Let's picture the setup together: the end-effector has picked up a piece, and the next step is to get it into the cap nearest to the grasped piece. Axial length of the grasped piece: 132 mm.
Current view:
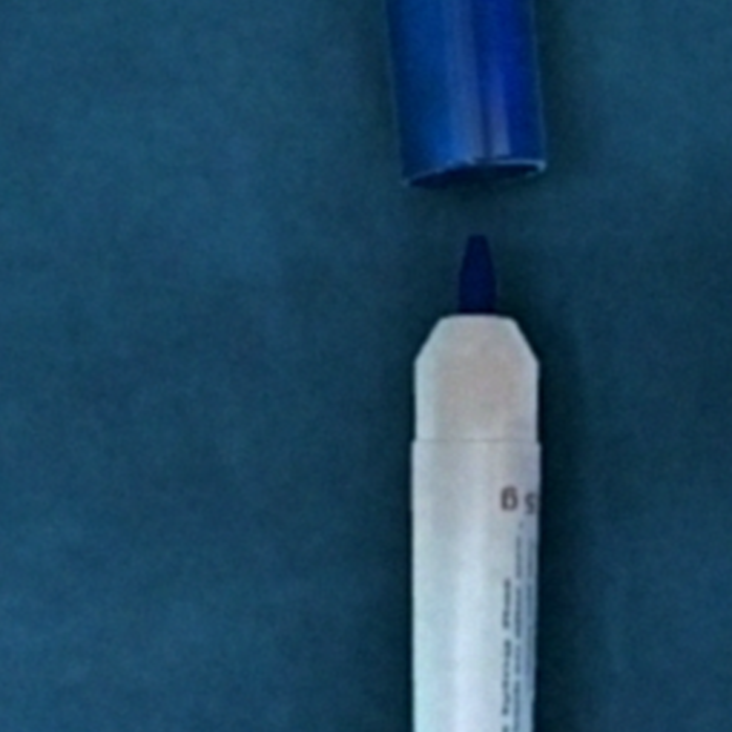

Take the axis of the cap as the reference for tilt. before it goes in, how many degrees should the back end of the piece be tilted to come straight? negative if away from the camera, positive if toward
-7°
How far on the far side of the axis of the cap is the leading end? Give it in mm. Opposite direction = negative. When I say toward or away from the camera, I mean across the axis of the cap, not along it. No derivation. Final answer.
-0.1
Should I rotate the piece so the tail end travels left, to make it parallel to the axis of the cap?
No
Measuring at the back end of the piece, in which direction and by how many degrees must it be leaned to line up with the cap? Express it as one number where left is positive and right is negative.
-7°
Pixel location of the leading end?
(477,237)
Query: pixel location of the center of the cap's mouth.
(473,176)
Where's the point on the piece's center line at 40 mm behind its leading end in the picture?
(474,628)
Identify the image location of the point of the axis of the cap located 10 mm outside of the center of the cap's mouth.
(484,285)
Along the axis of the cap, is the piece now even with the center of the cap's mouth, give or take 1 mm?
No
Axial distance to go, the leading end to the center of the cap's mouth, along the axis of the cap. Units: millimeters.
5.5 mm
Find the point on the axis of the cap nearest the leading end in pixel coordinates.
(479,237)
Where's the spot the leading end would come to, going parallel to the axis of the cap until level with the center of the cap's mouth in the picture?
(471,176)
